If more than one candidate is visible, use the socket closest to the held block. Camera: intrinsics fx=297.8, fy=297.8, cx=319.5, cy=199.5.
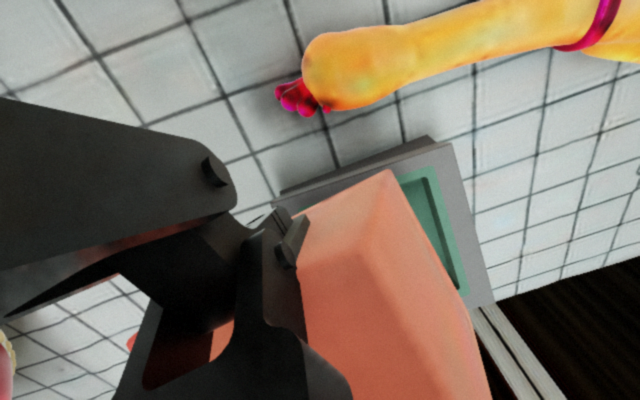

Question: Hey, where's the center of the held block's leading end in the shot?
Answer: (355, 271)

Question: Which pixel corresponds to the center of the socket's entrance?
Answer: (384, 251)

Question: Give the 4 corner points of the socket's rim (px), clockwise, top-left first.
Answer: (307, 214), (427, 175), (460, 289), (345, 319)

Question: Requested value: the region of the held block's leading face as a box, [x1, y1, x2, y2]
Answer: [255, 165, 470, 352]

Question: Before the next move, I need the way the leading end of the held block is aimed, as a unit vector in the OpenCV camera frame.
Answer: [0.28, -0.30, 0.91]

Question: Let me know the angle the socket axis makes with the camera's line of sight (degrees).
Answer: 22°

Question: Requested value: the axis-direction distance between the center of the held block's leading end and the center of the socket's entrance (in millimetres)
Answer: 44.3 mm

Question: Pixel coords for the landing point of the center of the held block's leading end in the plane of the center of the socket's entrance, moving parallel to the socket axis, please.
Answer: (352, 239)

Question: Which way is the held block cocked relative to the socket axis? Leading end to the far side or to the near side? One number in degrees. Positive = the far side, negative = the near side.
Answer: -4

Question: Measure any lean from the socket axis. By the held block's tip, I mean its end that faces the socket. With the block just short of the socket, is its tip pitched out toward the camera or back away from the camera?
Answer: Out toward the camera

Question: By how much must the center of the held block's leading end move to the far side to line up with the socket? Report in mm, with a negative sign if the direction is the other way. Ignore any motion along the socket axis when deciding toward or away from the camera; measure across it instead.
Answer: 11.1

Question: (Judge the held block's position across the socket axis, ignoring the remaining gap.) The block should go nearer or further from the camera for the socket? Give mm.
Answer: Further, 11.1 mm.

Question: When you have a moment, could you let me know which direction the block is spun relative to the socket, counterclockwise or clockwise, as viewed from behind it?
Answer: Counterclockwise

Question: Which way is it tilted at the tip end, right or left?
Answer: right

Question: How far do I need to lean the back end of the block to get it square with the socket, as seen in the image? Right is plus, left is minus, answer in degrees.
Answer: 13°
